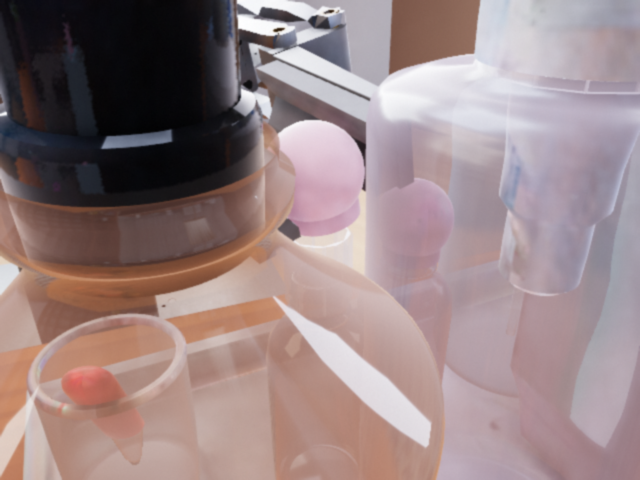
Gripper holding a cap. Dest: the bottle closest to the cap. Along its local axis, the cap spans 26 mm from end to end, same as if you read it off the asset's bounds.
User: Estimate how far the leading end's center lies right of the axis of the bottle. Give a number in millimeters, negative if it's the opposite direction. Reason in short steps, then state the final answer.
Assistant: Leading end at [324, 216], bottle at [317, 232]
Gap along the axis ≈ 4.3 mm
Pushed straight on, it lands at [324, 230]
Its miss has a component of 6.8 px right
Scale that way ≈ 3.79 px/mm
Offset = 6.8 / 3.79 = 1.8 mm
=> 1.8
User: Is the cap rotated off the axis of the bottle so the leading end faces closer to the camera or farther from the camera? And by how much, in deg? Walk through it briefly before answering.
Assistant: If it were straight, the cap would be seen about 65° from end-on
It's seen about 60° from end-on
Its rear end leans 65 - 60 = 5° closer to the camera, so its leading end points farther from the camera
=> Farther, 5°
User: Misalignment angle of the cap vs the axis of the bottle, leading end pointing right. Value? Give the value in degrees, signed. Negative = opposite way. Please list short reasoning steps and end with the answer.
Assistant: Leading end at [324, 216]
20 mm back along its center line: [306, 146]
If it were straight, that would be at [323, 141]
The difference has a component of 16.9 px left
At about 4.12 px/mm, that's 16.9 / 4.12 = 4.1 mm
Its rear end leans asin(4.1 / 20) = 12° that way, so its leading end points right
=> 12
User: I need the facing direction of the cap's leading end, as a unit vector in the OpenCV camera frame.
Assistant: [0.22, 0.82, 0.53]
